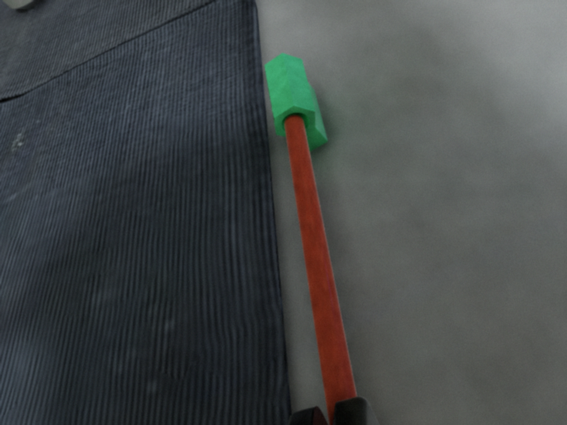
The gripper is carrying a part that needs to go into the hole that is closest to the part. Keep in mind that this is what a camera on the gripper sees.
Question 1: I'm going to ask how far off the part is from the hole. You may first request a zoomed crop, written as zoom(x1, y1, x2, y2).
zoom(220, 80, 320, 180)
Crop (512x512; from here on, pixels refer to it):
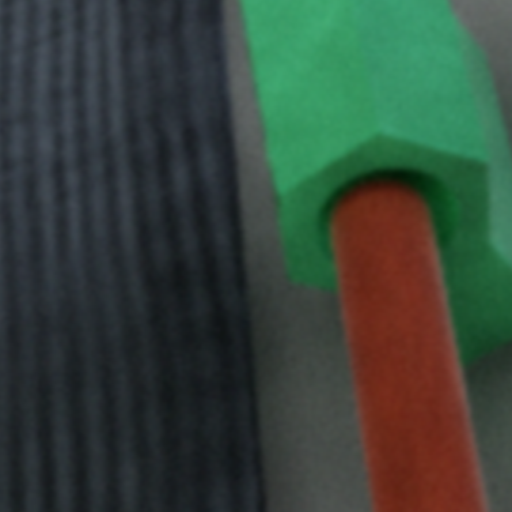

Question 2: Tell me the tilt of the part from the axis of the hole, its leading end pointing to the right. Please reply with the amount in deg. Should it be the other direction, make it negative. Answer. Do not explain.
1

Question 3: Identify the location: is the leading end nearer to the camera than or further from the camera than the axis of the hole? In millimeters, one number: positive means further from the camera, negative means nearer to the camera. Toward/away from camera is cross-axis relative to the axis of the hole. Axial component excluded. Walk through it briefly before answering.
Leading end at (379, 216), hole at (387, 223)
Gap along the axis ≈ 1.1 mm
Pushed straight in, it lands at (377, 207)
Its miss has a component of 17.3 px nearer to the camera
Scale that way ≈ 9.05 px/mm
Offset = 17.3 / 9.05 = 1.9 mm
=> -1.9
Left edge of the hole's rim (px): (316, 239)
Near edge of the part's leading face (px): (370, 177)
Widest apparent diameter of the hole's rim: 146 px
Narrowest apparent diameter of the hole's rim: 105 px
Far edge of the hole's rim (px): (398, 273)
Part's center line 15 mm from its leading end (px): (400, 339)
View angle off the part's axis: 39°
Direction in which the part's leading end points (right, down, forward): [-0.09, -0.75, 0.66]
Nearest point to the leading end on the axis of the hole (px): (389, 232)
